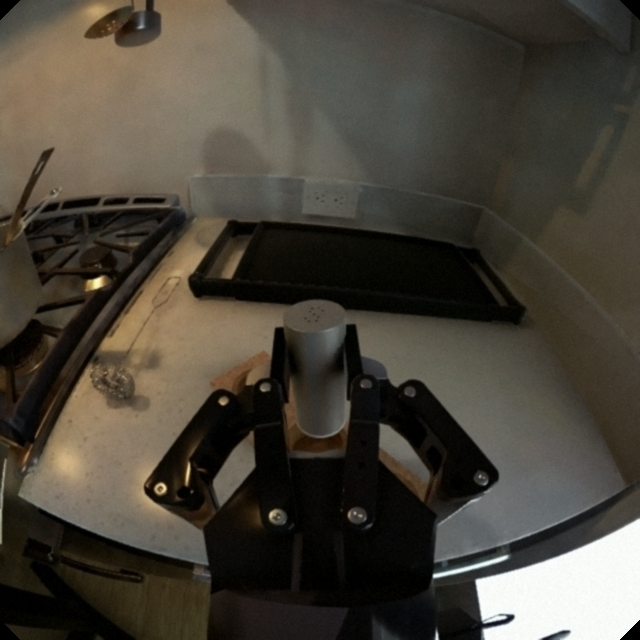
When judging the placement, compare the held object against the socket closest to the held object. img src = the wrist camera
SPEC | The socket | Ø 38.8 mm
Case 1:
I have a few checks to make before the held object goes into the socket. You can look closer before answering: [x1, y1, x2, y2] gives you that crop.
[240, 280, 460, 500]
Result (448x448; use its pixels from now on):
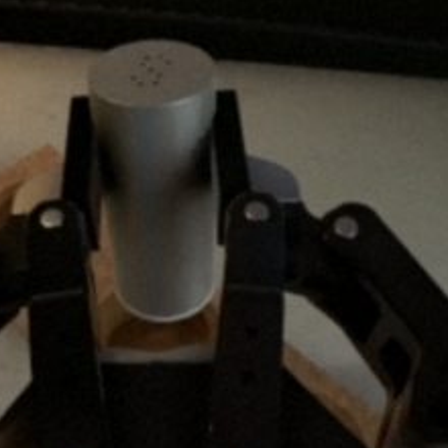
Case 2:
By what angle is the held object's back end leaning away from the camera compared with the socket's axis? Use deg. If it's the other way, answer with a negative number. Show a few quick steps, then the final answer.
Bottom at (164, 282)
50 mm back along its center line: (156, 164)
If it were straight, that would be at (183, 182)
The difference has a component of 15.3 px farther from the camera
At about 2.74 px/mm, that's 15.3 / 2.74 = 5.6 mm
Its back end leans asin(5.6 / 50) = 6° that way, so its bottom points closer to the camera
Answer: 6
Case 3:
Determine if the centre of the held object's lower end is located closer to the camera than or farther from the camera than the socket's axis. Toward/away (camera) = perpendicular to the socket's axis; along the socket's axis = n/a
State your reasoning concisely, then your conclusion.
Bottom at (164, 282), socket at (157, 332)
Gap along the axis ≈ 32.2 mm
Pushed straight in, it lands at (156, 327)
Its miss has a component of 5.1 px farther from the camera
Scale that way ≈ 2.36 px/mm
Offset = 5.1 / 2.36 = 2.2 mm
Answer: farther
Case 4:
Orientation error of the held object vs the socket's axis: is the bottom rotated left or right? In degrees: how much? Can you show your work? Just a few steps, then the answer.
Bottom at (164, 282)
50 mm back along its center line: (156, 164)
If it were straight, that would be at (183, 182)
The difference has a component of 30.1 px left
At about 3.72 px/mm, that's 30.1 / 3.72 = 8.1 mm
Its back end leans asin(8.1 / 50) = 9° that way, so its bottom points right
Answer: right, 9 deg
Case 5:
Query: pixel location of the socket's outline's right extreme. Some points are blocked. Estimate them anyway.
(209, 341)
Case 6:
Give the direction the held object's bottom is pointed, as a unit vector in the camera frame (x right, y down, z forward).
[0.05, 0.85, 0.52]
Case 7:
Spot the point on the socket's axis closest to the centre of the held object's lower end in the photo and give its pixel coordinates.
(166, 288)
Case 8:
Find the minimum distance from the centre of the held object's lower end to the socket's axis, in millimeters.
2.3 mm
